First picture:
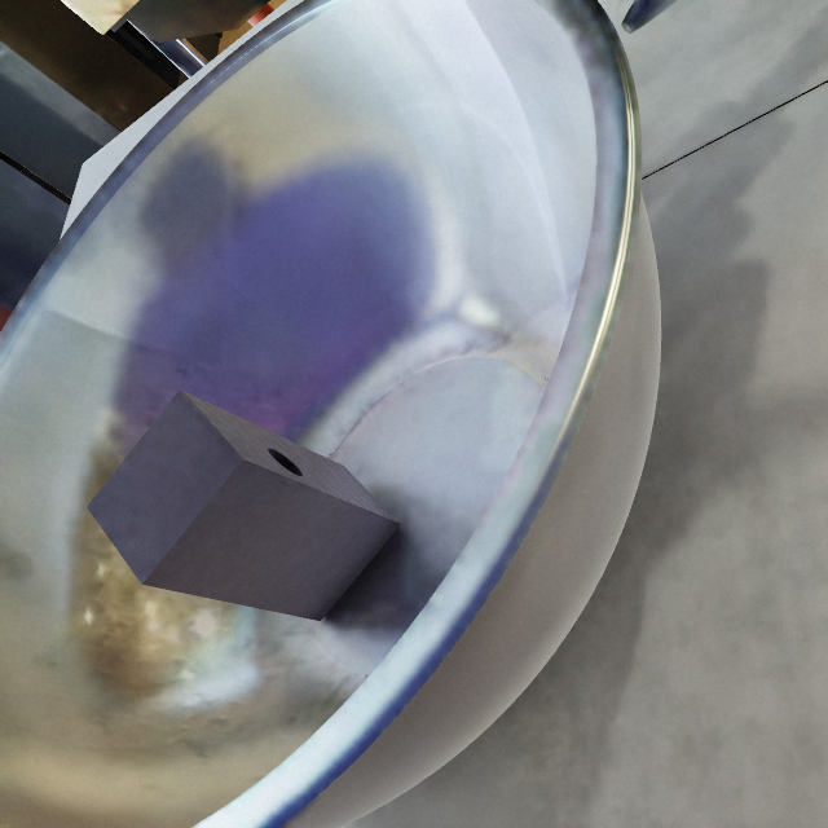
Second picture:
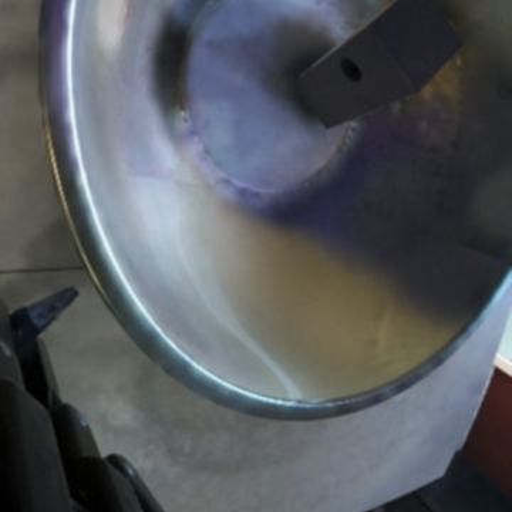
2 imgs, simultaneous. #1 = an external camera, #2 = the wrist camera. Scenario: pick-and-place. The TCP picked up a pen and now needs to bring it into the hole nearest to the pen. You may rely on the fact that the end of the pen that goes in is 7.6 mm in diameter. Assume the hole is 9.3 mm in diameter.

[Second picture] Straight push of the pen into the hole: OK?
Not yet. Swing the pen's back end 5 deg toward the camera, pivoting on its leading end. Shift the pen 4.0 mm away from the camera. Then guide it straight in.
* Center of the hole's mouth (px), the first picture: (285, 462)
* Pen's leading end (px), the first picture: (626, 28)
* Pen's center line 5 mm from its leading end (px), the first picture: (643, 9)
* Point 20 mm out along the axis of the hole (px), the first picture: (344, 389)
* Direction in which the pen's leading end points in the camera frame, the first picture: [-0.69, 0.73, 0.02]
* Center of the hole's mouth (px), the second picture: (350, 69)
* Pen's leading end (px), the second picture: (76, 289)
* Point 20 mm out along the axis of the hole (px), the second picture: (312, 102)
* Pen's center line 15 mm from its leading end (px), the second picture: (35, 317)
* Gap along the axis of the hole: 112.5 mm
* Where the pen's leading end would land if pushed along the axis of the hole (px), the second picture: (354, 64)
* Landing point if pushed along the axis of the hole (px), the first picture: (276, 460)
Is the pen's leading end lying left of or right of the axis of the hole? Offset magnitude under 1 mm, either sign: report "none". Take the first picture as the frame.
Left
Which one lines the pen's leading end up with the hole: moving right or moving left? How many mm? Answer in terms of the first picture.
1.7 mm right
